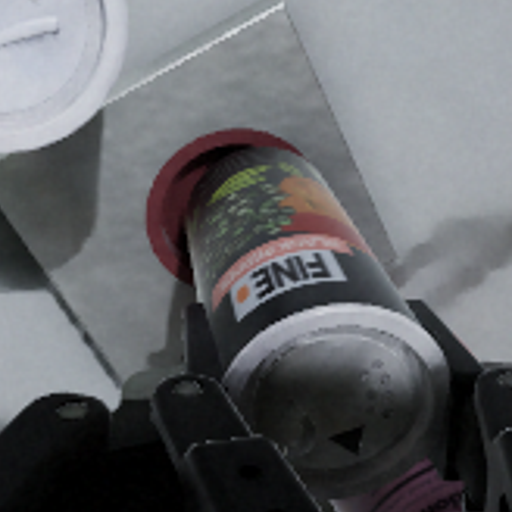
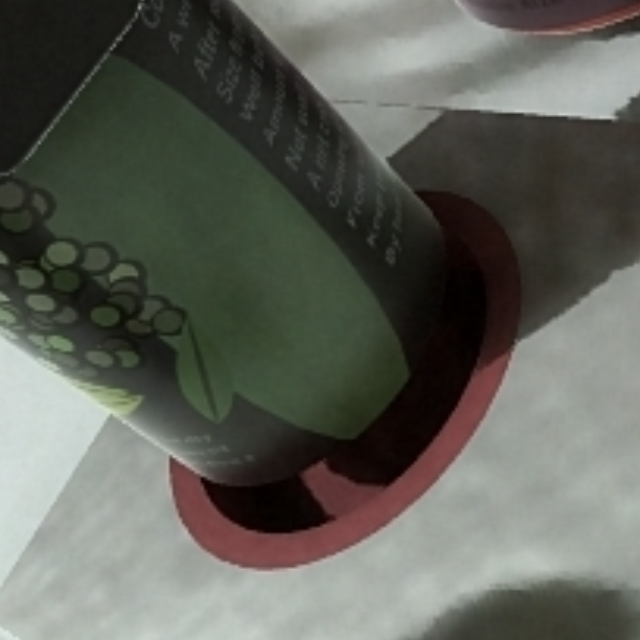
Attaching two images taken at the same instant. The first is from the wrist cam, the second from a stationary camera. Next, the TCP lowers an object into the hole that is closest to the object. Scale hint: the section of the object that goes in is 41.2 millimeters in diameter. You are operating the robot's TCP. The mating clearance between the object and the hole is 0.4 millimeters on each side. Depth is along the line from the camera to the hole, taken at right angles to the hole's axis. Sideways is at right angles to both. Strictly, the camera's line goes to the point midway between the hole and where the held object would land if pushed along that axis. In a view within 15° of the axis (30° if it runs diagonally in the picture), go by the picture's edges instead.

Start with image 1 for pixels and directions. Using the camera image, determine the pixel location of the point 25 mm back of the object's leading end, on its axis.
[273, 256]

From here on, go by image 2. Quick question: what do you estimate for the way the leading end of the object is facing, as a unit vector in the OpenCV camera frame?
[0.56, 0.47, 0.68]

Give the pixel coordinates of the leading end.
[300, 330]

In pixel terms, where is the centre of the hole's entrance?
[333, 369]

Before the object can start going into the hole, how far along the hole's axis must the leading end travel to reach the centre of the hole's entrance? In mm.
2.6 mm

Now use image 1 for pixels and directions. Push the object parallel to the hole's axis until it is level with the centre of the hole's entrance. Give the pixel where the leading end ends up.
[256, 213]

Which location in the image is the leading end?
[258, 216]

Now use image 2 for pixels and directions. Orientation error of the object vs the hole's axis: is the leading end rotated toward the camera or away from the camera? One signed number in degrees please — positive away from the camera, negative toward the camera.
2

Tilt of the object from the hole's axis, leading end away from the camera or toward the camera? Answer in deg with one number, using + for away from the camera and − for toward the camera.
2

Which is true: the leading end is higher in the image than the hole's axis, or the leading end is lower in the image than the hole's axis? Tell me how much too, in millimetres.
1.1 mm higher

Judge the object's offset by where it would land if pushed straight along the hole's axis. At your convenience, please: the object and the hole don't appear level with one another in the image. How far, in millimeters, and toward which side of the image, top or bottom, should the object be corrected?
Toward the bottom, 1.1 mm

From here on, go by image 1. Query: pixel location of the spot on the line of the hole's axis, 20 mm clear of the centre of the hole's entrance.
[246, 244]

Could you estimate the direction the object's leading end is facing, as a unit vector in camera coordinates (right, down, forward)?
[-0.06, -0.43, 0.90]

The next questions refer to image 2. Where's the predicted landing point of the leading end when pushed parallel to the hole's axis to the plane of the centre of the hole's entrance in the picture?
[314, 342]

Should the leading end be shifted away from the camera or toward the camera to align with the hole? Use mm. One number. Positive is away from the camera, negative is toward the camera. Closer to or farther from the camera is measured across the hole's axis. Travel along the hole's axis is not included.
-6.3

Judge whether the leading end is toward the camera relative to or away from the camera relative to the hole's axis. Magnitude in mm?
6.3 mm away

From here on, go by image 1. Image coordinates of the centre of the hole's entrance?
[234, 215]

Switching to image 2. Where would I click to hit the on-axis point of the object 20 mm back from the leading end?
[188, 233]

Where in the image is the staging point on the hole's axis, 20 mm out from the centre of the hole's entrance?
[218, 273]
